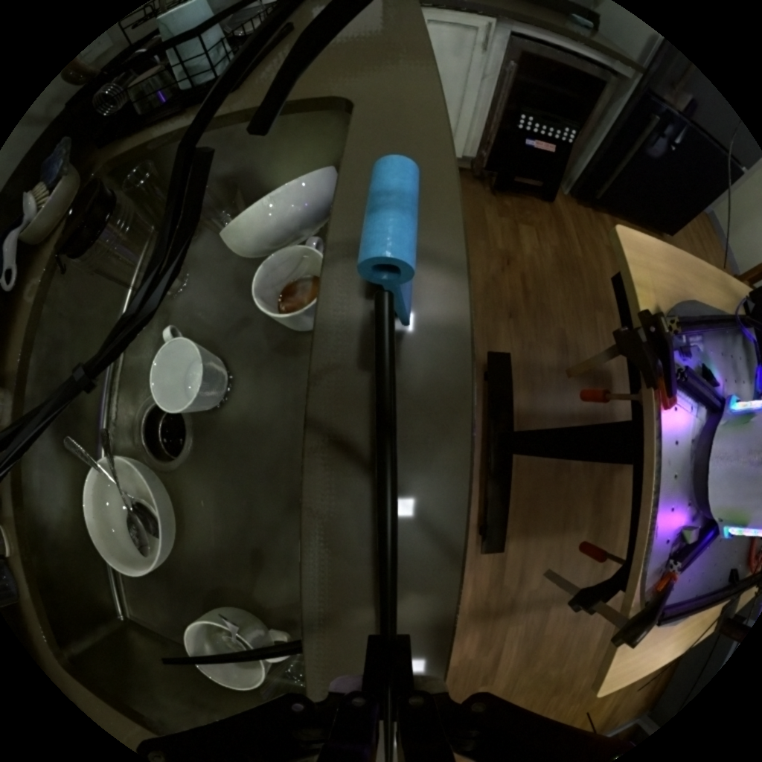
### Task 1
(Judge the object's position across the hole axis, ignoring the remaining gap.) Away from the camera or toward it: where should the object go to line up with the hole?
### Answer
Toward it
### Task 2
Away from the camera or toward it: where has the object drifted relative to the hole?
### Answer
Away from it
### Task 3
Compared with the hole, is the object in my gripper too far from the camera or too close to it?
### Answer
It's too far from the camera.
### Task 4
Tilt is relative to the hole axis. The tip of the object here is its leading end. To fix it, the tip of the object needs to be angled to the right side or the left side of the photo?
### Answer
It needs to be angled to the right side.
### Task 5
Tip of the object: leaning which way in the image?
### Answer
Left
